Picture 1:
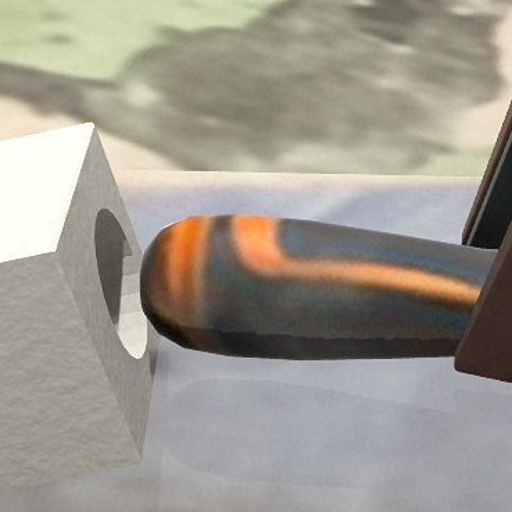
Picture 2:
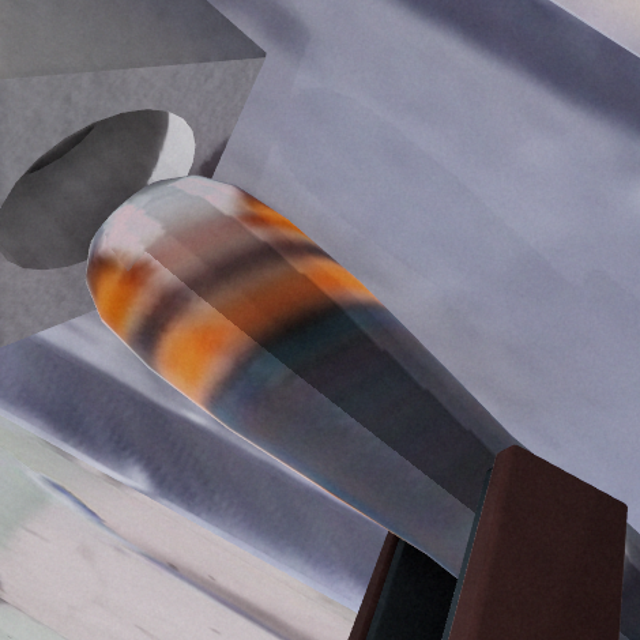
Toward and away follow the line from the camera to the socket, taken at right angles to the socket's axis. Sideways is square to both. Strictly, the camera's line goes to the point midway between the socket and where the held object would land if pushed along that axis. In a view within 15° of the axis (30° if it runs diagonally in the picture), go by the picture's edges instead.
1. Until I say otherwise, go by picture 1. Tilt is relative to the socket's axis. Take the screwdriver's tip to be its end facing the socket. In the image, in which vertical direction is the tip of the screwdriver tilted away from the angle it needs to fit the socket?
Up
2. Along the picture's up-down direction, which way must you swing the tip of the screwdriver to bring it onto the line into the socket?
Downward
